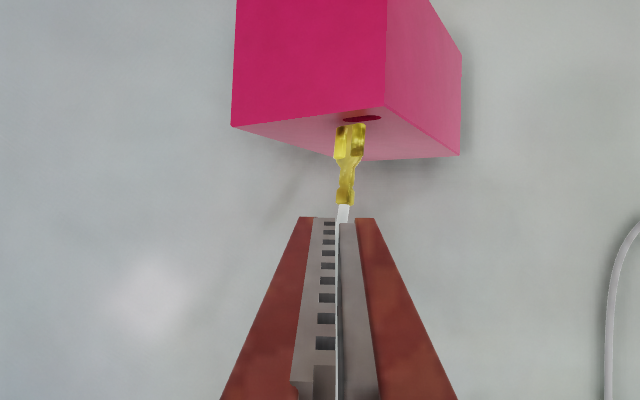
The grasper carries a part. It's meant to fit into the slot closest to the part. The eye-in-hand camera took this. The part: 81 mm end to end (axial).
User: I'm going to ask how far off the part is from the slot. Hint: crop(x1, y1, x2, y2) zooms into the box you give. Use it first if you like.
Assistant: crop(270, 90, 430, 250)
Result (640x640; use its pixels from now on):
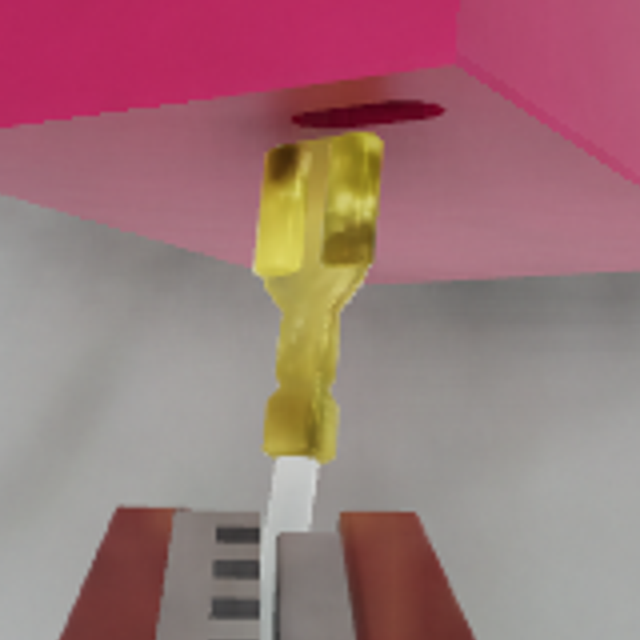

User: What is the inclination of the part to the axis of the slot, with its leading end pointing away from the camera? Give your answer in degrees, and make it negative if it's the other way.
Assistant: 11

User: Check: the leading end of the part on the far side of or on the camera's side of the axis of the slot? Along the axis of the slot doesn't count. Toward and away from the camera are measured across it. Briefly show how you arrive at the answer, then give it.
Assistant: Leading end at [323, 137], slot at [366, 115]
Gap along the axis ≈ 0.4 mm
Pushed straight in, it lands at [323, 130]
Its miss has a component of 15.7 px away from the camera
Scale that way ≈ 4.76 px/mm
Offset = 15.7 / 4.76 = 3.3 mm
So: far side
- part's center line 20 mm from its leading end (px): [307, 489]
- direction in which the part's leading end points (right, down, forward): [0.06, -0.97, 0.24]
